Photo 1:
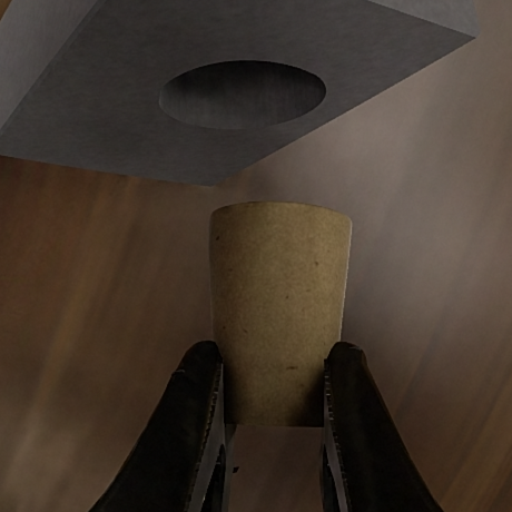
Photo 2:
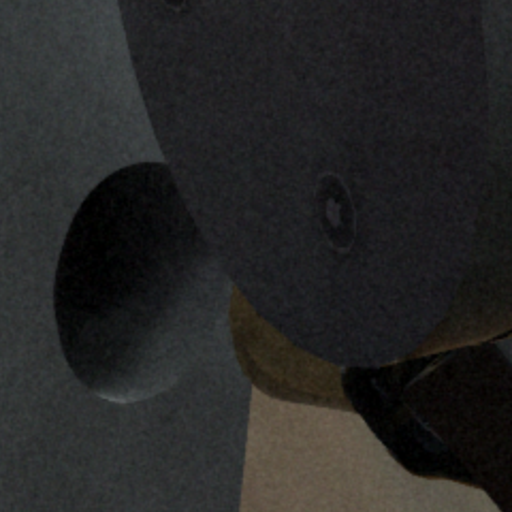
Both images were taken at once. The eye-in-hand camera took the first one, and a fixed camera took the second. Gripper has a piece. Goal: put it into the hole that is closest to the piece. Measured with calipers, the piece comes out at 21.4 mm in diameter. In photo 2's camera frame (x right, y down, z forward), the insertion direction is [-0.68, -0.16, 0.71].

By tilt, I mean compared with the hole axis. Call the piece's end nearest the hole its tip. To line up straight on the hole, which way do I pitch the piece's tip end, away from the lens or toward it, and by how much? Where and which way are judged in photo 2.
Toward the lens, 6°
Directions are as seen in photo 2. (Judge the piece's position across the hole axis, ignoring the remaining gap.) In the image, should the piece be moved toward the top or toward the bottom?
Bottom
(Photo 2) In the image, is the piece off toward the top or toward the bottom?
Top
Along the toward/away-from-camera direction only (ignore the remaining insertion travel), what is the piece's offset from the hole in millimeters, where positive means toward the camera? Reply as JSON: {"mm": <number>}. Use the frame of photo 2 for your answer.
{"mm": -5}
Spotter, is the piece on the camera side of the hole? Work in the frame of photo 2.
No
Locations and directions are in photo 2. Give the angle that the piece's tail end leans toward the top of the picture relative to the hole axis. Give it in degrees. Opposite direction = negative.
-3
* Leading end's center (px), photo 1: [279, 221]
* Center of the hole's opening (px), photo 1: [242, 98]
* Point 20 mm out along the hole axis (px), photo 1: [250, 223]
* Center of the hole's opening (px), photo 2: [140, 281]
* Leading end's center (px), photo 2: [305, 301]
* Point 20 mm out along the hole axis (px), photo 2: [276, 309]
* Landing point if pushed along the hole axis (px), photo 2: [173, 274]
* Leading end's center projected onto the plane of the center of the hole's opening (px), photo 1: [270, 102]
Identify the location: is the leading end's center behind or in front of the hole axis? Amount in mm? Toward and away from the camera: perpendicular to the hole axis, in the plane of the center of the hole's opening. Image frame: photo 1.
2 mm behind
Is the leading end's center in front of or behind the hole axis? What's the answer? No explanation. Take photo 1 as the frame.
Behind
